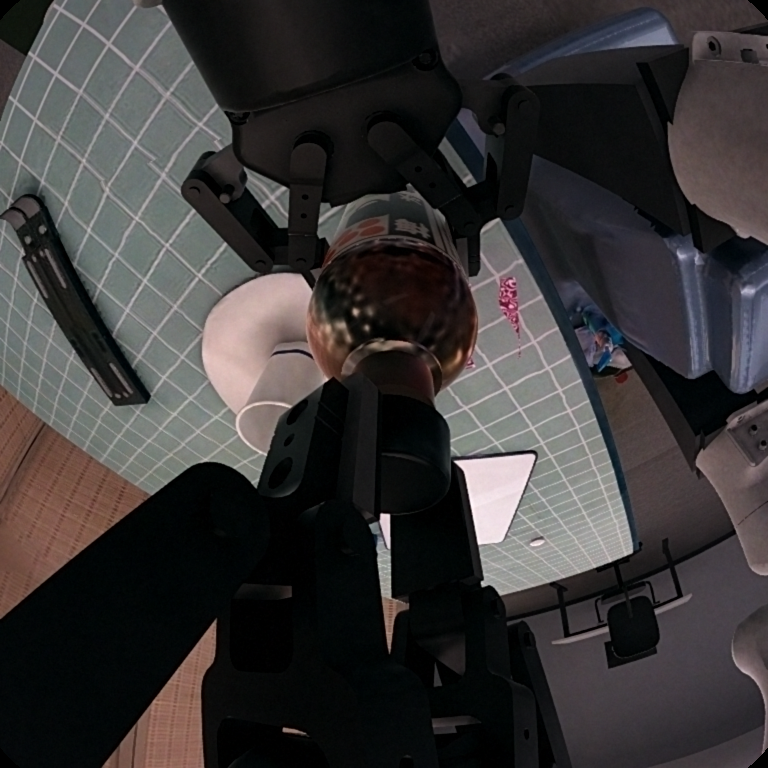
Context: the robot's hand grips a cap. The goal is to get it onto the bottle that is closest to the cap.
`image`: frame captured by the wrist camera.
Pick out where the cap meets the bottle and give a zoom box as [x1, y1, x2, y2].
[330, 350, 490, 510]
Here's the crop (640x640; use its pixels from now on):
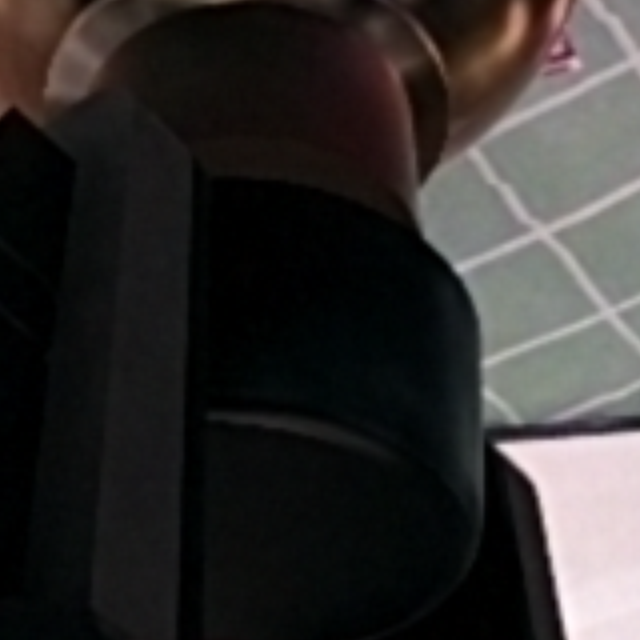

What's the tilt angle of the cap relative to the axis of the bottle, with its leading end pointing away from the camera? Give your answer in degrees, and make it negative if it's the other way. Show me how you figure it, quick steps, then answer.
Leading end at (249, 341)
10 mm back along its center line: (236, 463)
If it were straight, that would be at (249, 466)
The difference has a component of 1.9 px nearer to the camera
At about 8.94 px/mm, that's 1.9 / 8.94 = 0.2 mm
Its back end leans asin(0.2 / 10) = 1° that way, so its leading end points further from the camera
Answer: +1

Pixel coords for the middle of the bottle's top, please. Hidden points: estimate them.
(244, 269)

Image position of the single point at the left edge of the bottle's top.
(63, 267)

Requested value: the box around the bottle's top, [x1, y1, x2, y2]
[64, 137, 424, 378]

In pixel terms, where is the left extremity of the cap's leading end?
(22, 325)

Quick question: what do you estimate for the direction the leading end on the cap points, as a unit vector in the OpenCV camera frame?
[0.10, -0.67, 0.74]

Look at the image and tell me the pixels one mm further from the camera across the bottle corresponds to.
9.6

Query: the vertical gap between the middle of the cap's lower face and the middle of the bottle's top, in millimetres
6.3 mm

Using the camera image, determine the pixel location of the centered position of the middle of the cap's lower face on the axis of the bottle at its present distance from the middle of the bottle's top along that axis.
(244, 339)

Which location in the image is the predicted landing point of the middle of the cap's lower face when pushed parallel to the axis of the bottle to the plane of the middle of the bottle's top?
(249, 270)
